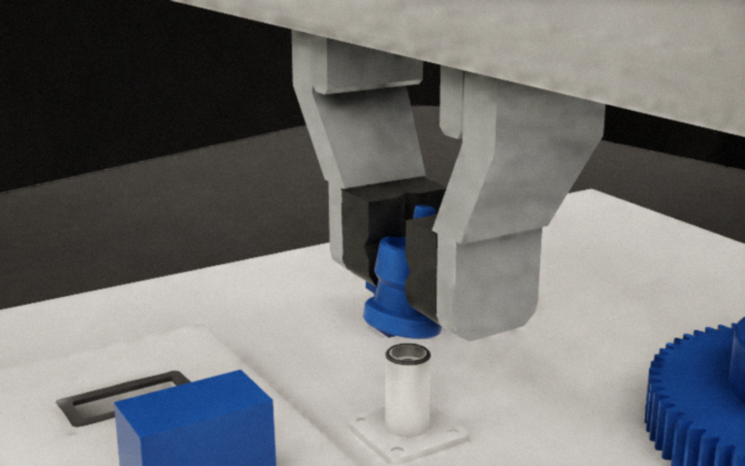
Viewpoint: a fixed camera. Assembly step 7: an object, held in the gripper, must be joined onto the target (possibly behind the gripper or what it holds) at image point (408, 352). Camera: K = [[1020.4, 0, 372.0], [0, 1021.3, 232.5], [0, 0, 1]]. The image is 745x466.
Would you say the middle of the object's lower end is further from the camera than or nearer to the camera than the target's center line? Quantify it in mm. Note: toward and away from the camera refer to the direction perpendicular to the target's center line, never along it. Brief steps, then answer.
Leading end at (401, 325), target at (408, 352)
Gap along the axis ≈ 5.9 mm
Pushed straight on, it lands at (401, 354)
Its miss has a component of 2.7 px nearer to the camera
Scale that way ≈ 2.41 px/mm
Offset = 2.7 / 2.41 = 1.1 mm
Answer: nearer, 1.1 mm

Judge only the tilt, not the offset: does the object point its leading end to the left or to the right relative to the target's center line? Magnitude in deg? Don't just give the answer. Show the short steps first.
Leading end at (401, 325)
20 mm back along its center line: (423, 219)
If it were straight, that would be at (402, 221)
The difference has a component of 21.0 px to the right
At about 5.67 px/mm, that's 21.0 / 5.67 = 3.7 mm
Its top leans asin(3.7 / 20) = 11° that way, so its leading end points to the left
Answer: left, 11°

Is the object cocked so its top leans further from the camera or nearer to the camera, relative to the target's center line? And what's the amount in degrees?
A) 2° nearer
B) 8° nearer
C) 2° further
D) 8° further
D

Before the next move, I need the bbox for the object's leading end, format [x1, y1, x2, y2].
[361, 312, 440, 340]

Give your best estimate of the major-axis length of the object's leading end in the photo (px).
80 px

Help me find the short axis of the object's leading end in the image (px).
23 px

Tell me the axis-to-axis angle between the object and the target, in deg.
13°
